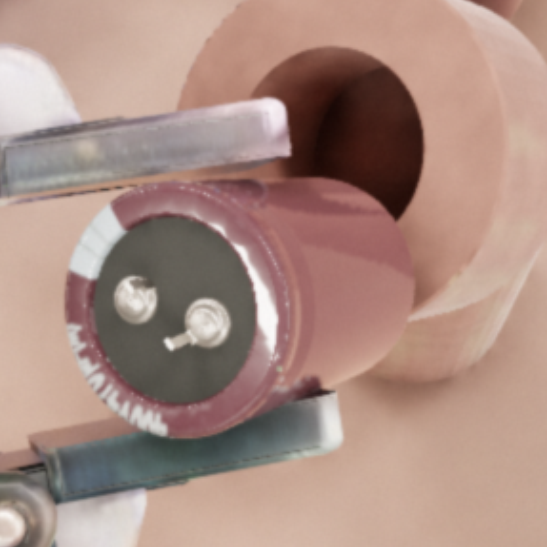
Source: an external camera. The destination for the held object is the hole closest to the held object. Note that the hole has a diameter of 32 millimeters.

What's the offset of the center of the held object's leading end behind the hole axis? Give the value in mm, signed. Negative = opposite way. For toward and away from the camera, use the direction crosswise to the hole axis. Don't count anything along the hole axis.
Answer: -2.4
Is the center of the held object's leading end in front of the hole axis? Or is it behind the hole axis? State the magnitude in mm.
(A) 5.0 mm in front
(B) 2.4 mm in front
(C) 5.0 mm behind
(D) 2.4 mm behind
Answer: B
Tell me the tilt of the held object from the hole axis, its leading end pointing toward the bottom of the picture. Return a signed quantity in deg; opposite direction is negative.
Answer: -1
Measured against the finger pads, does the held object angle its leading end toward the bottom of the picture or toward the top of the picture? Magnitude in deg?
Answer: 0°
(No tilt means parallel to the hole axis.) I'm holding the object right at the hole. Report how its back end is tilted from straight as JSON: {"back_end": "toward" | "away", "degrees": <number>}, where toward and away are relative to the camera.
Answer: {"back_end": "toward", "degrees": 3}
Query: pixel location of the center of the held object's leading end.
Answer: x=318, y=280
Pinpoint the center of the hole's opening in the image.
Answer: x=325, y=151
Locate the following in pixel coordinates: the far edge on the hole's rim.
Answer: x=234, y=157
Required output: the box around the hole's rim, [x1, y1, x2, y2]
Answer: [234, 46, 423, 254]
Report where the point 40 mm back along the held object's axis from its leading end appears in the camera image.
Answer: x=189, y=307
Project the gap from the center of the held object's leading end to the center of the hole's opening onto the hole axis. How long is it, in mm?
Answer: 8.5 mm
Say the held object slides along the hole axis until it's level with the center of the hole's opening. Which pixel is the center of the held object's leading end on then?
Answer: x=342, y=276
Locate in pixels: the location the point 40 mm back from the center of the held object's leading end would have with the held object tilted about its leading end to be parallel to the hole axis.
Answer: x=175, y=299
